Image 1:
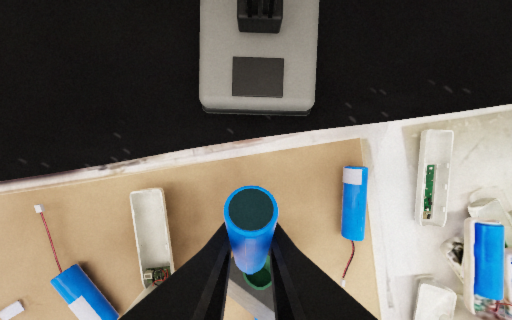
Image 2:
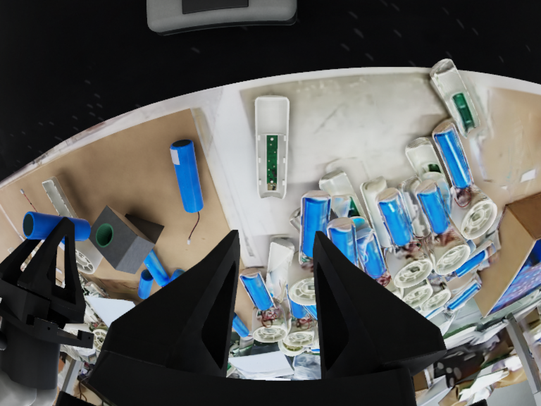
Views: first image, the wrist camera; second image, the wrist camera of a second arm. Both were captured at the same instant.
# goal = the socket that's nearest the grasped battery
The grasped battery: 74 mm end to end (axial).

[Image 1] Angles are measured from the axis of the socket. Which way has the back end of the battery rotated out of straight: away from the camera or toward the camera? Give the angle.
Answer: Toward the camera, 13°

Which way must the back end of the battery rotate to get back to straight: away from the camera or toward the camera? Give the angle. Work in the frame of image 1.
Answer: Away from the camera, 13°

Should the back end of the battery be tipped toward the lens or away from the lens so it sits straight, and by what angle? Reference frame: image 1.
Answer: Away from the lens, 13°

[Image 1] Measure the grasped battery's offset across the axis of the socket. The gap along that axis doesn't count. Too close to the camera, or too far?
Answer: Too close.

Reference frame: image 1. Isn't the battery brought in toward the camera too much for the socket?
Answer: Yes

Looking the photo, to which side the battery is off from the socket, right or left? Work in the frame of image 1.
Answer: Left

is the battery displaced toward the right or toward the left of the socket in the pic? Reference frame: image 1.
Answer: toward the left

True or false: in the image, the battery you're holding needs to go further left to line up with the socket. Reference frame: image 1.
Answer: False
